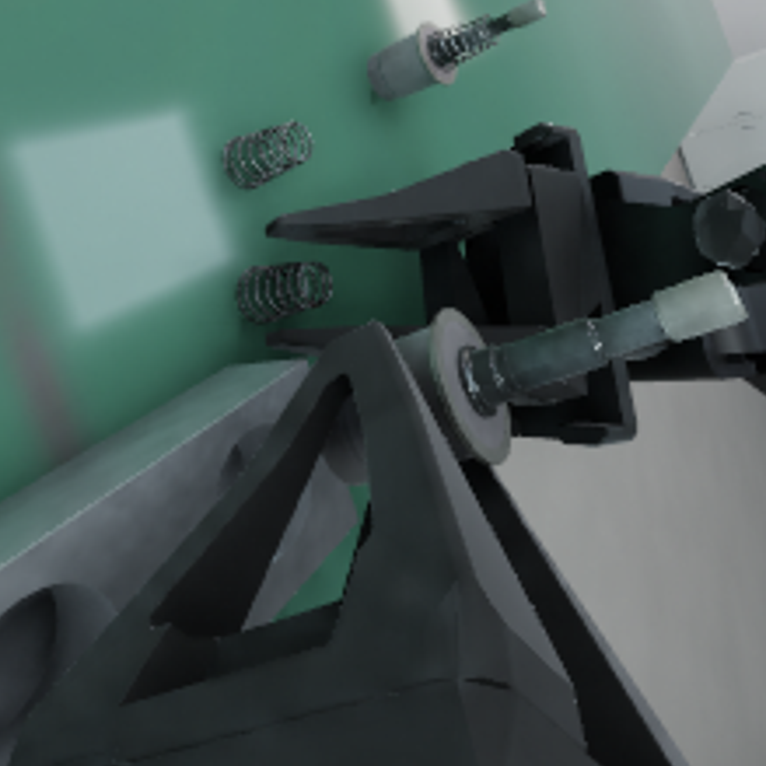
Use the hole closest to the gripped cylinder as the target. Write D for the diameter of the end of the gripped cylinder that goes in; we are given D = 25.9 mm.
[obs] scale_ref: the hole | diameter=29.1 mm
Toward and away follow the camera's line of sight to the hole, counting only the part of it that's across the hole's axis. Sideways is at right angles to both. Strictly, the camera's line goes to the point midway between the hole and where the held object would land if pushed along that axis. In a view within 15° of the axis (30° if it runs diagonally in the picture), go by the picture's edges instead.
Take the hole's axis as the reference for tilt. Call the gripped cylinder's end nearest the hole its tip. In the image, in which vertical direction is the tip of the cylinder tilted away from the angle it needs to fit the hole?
Down

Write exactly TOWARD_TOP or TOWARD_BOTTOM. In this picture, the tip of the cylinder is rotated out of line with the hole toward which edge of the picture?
TOWARD_BOTTOM

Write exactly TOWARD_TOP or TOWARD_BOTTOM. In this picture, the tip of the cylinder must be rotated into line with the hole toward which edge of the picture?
TOWARD_TOP

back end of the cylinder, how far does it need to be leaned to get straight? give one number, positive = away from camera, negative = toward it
-7°

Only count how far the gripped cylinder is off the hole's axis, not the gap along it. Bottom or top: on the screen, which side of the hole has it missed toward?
top
